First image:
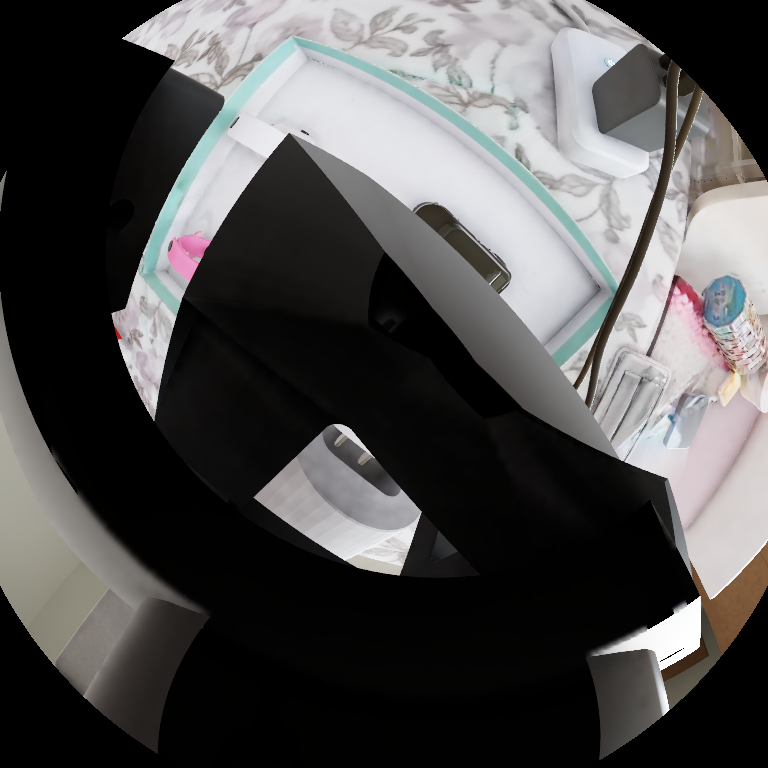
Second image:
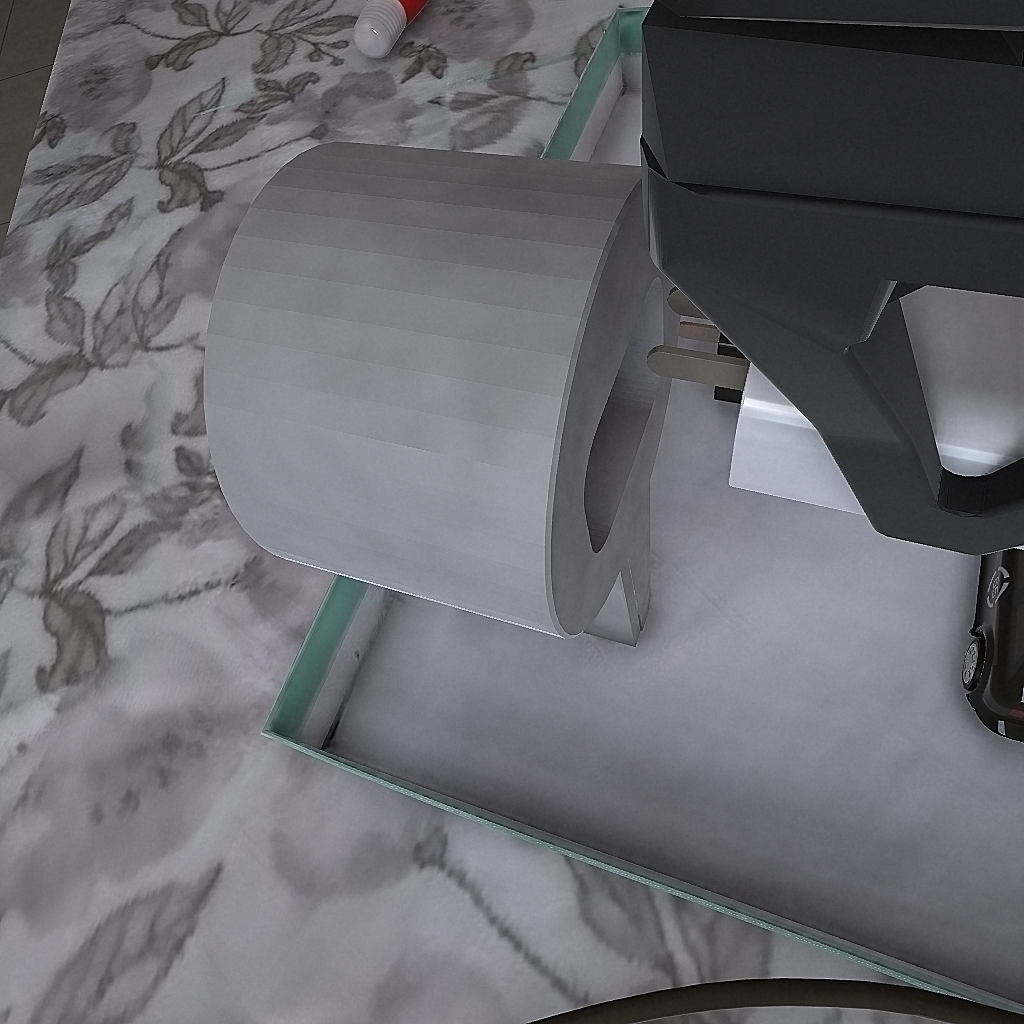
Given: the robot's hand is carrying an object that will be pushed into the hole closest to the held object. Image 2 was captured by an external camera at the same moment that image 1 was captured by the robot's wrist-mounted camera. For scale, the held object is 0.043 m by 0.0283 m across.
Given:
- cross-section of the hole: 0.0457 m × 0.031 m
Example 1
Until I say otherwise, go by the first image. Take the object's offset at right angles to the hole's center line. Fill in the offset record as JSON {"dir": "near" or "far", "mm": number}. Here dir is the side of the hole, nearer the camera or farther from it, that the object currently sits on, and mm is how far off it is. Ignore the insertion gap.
{"dir": "near", "mm": 14.8}
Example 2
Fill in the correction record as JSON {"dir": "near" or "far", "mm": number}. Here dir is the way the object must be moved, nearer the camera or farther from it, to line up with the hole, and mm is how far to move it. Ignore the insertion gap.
{"dir": "far", "mm": 14.8}
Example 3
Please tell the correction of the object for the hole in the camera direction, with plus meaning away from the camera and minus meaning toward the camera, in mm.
+14.8 mm
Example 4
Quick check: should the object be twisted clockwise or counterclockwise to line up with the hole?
clockwise
